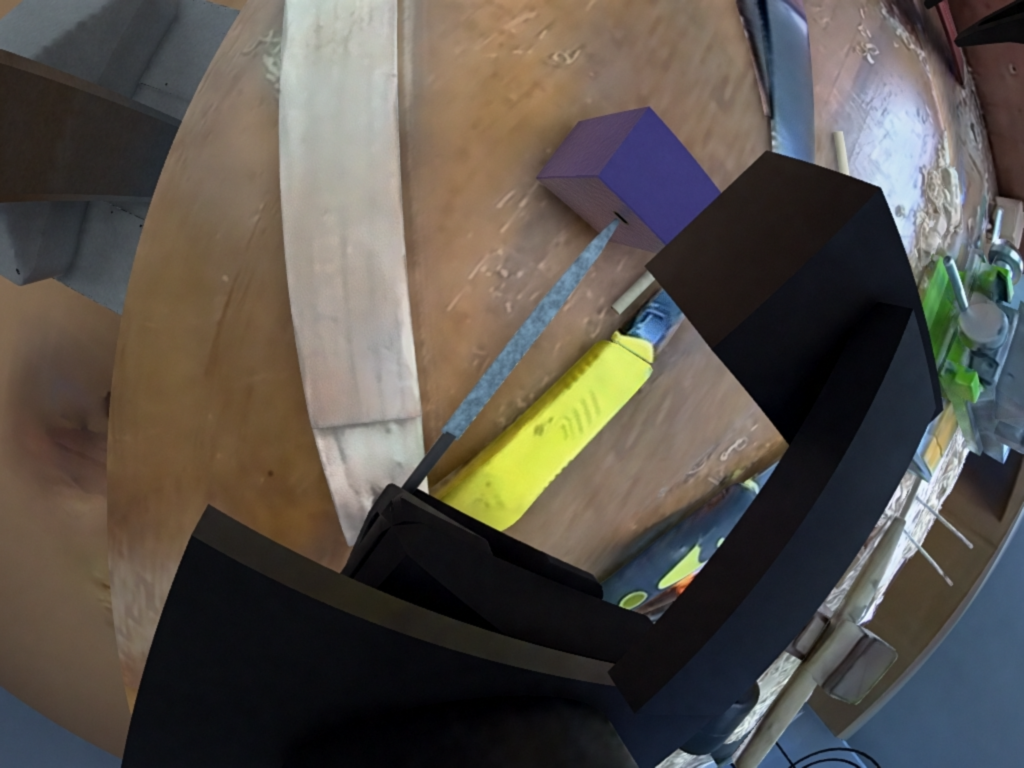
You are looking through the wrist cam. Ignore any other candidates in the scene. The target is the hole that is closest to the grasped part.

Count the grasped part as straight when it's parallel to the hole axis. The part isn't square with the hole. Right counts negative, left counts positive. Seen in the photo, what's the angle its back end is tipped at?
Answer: 3°
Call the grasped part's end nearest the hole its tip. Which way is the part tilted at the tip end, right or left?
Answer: Right
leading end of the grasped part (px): [617, 219]
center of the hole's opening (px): [621, 217]
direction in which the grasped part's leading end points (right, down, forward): [0.61, -0.78, -0.12]
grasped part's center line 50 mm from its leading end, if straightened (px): [525, 351]
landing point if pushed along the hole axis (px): [619, 217]
